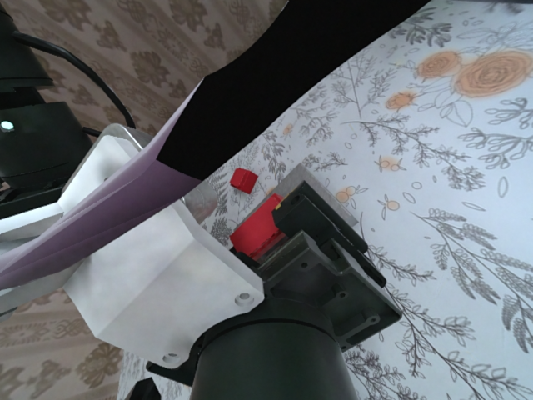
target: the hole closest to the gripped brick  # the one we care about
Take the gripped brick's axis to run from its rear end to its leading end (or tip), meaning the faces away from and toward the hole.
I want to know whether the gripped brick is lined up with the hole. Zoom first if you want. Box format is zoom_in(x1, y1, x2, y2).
zoom_in(230, 180, 350, 300)
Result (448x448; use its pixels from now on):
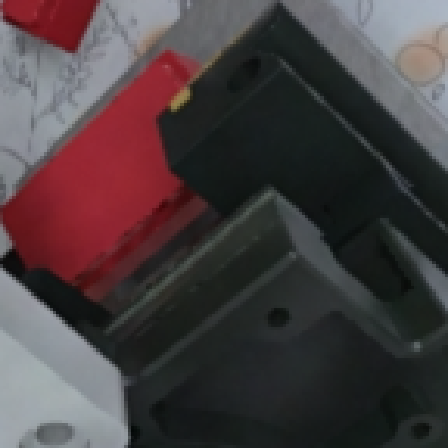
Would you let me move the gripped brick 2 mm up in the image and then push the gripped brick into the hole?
No. Swing the gripped brick's rear end 7.8 deg up in the image and 16.3 deg away from the camera, pivoting on its leading end. Then make that move, and push it straight in.
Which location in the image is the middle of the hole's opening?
(174, 184)
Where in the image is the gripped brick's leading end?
(145, 182)
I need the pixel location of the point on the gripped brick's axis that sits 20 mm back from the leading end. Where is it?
(110, 182)
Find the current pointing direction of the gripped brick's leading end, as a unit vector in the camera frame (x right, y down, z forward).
[0.44, 0.14, 0.89]
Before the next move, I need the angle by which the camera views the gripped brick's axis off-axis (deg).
25.4 deg
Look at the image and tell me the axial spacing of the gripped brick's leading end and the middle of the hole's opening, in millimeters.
13 mm
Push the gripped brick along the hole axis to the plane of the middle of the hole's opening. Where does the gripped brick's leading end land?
(173, 191)
